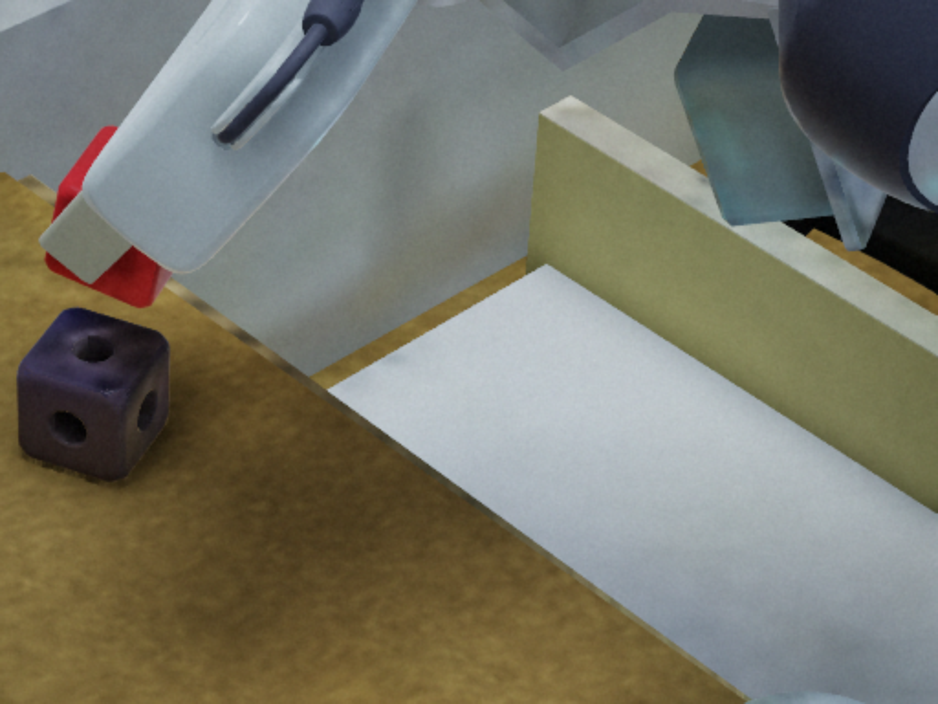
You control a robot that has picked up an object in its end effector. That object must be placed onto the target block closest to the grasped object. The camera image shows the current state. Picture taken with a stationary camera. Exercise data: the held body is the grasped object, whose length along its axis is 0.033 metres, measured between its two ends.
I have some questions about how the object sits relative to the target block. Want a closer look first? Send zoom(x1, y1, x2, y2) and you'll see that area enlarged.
zoom(0, 140, 360, 500)
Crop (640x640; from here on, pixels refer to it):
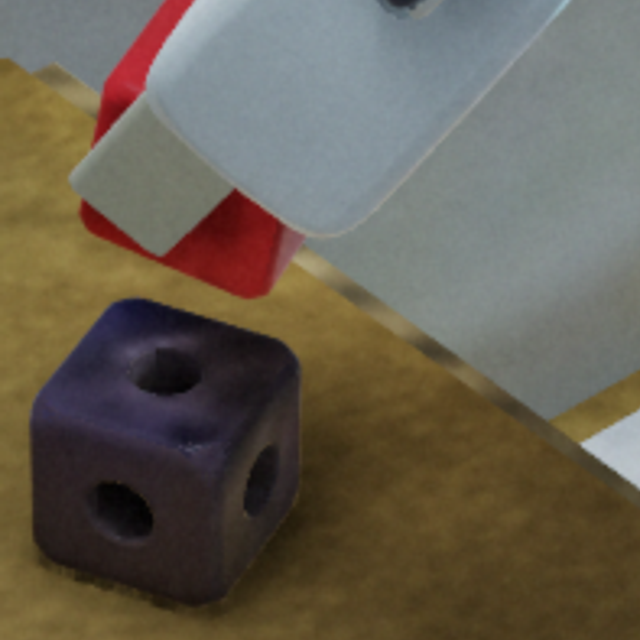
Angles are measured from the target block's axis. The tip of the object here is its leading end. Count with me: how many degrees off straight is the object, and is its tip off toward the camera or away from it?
6 degrees, away from the camera.
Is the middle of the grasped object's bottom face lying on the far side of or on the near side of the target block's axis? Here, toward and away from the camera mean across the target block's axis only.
far side
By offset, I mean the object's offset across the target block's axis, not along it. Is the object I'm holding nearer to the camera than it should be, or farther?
It's farther than it should be.
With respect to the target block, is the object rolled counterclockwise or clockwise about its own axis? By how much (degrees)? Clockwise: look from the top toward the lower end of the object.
counterclockwise, 2°
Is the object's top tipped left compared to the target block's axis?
no
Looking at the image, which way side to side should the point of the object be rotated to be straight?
Right
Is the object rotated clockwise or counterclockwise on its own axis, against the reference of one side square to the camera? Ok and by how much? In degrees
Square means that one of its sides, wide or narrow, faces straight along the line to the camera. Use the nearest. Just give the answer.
clockwise, 16°
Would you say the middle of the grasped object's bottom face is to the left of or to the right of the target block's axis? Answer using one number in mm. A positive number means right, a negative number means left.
7
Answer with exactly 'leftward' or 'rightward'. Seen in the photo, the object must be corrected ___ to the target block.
leftward
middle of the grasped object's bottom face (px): [207, 212]
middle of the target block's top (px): [165, 370]
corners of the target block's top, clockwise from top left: [119, 285], [301, 340], [213, 457], [27, 400]
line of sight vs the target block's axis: 51°
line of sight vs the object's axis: 47°
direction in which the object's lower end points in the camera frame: [-0.22, 0.70, 0.68]
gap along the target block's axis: 25 mm
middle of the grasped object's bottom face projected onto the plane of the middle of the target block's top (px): [207, 333]
